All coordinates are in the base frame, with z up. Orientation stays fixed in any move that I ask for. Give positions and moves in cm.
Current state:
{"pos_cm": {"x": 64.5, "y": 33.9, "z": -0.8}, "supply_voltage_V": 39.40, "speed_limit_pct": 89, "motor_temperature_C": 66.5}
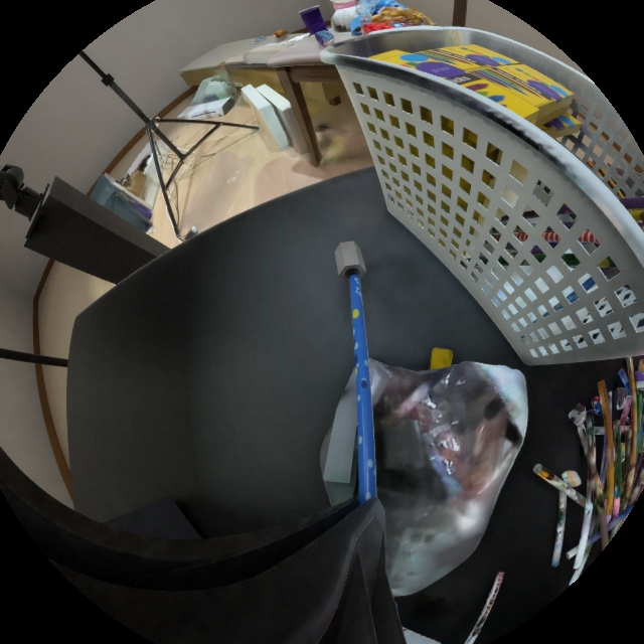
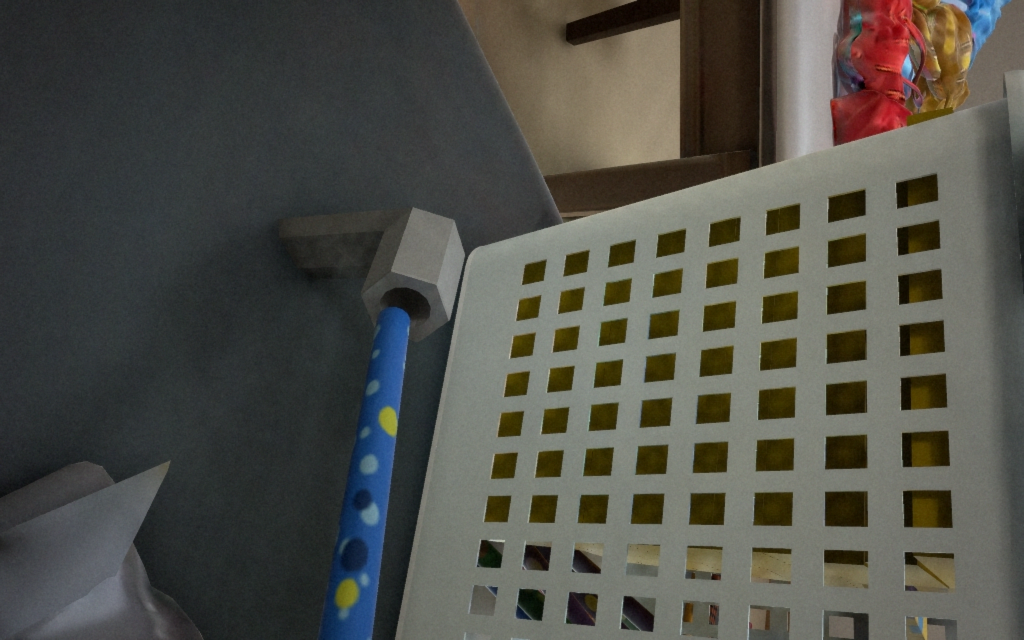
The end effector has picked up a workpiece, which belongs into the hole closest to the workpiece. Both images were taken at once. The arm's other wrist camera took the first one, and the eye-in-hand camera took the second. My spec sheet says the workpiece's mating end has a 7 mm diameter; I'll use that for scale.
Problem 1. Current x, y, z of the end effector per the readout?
{"x": 64.5, "y": 33.9, "z": -0.8}
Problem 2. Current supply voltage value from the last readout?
39.40 V
